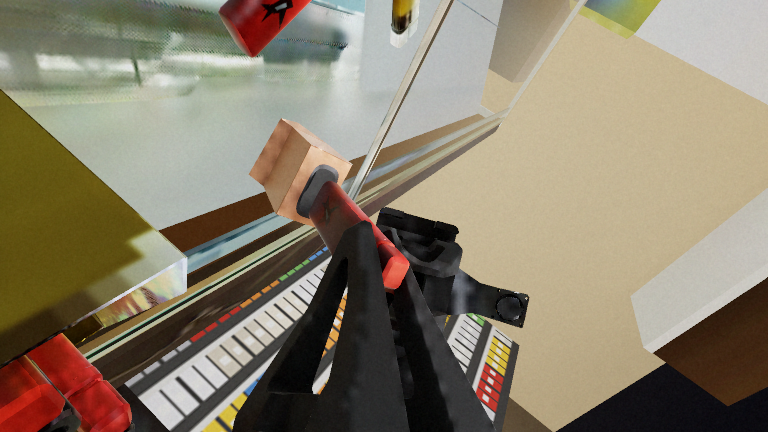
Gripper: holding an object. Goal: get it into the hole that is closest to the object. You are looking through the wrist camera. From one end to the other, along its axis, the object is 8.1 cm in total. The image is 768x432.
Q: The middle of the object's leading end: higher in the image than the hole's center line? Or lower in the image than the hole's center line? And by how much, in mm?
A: 4.1 mm lower

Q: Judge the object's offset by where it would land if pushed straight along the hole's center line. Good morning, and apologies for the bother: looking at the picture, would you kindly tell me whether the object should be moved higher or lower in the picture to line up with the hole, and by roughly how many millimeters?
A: Higher, by 4.1 mm

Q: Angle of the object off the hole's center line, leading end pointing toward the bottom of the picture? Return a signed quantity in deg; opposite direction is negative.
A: 0

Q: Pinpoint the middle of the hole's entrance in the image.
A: (317, 192)

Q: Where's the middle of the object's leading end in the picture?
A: (323, 200)

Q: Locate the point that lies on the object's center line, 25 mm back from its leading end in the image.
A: (337, 220)

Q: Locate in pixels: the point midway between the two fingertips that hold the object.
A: (370, 230)

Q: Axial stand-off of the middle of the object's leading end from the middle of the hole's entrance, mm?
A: 1.9 mm

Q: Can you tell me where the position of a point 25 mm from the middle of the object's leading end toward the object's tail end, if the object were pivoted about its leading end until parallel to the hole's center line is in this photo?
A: (338, 220)
